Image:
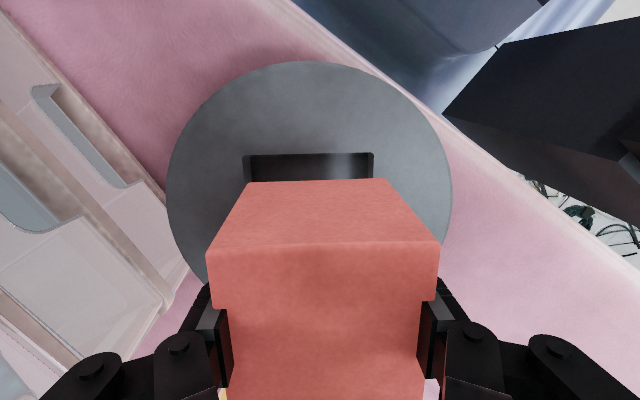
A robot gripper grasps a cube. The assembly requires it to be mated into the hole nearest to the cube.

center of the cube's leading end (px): (318, 243)
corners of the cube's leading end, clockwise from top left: (246, 181), (386, 177), (380, 295), (258, 301)
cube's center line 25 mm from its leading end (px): (320, 268)
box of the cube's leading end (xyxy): [246, 177, 386, 301]
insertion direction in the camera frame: [-0.01, -0.35, 0.94]
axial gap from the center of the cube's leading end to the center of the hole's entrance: 26 mm
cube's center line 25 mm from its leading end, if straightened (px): (318, 269)
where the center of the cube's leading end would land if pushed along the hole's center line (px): (318, 222)
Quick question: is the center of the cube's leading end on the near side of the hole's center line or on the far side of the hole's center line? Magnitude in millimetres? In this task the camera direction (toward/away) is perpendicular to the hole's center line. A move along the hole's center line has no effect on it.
4 mm to the far side
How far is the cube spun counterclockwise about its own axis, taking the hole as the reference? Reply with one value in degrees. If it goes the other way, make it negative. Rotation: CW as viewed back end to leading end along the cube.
0
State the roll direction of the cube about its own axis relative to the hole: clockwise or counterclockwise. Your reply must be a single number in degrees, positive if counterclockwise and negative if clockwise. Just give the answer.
0
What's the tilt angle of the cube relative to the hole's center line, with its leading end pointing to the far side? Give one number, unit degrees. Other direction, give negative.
1
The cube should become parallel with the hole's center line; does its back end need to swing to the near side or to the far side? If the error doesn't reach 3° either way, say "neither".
neither
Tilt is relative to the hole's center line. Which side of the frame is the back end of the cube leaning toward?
Right
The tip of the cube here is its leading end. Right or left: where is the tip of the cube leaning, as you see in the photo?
left
